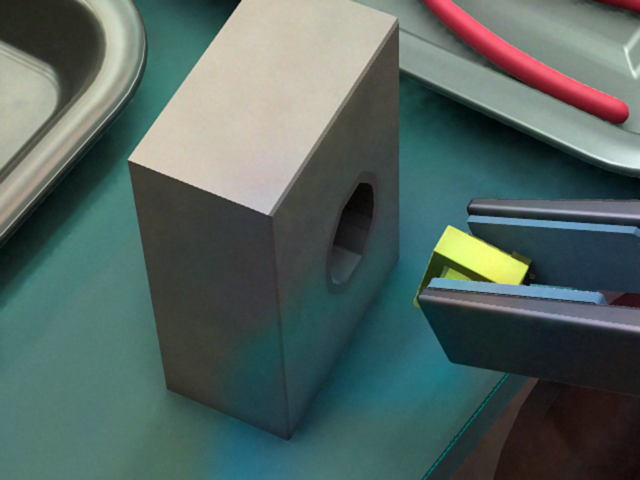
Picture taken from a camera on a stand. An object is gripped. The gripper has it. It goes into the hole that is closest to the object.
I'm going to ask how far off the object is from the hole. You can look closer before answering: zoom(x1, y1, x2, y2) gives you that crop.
zoom(260, 140, 510, 390)
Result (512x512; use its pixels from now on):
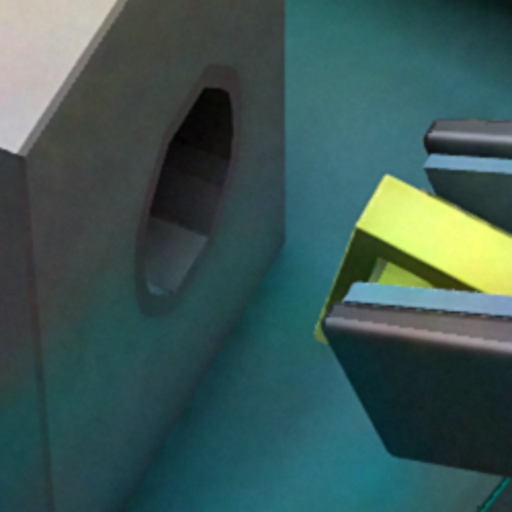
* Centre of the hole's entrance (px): [189, 192]
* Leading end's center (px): [348, 256]
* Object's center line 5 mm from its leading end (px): [387, 277]
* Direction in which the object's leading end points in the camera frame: [-0.88, -0.46, 0.12]
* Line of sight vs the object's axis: 86°
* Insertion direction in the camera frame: [-0.89, -0.35, 0.29]
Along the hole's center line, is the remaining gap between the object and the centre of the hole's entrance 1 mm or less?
No
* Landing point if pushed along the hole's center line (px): [170, 187]
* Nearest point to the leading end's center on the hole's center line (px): [364, 260]
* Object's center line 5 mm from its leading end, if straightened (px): [388, 272]
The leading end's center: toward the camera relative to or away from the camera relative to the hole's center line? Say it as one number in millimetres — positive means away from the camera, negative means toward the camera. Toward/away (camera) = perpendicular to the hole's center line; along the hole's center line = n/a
-8
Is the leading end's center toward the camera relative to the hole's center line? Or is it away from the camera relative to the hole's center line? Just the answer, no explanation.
Toward
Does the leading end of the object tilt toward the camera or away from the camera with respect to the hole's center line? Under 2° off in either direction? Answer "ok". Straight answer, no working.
Toward
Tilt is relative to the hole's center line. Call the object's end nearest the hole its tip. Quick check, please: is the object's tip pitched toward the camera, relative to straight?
Yes
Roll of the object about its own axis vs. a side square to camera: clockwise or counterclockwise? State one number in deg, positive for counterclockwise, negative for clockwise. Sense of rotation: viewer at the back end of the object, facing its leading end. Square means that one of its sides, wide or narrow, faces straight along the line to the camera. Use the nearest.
-32
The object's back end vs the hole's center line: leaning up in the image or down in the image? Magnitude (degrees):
6° down
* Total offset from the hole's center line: 8 mm
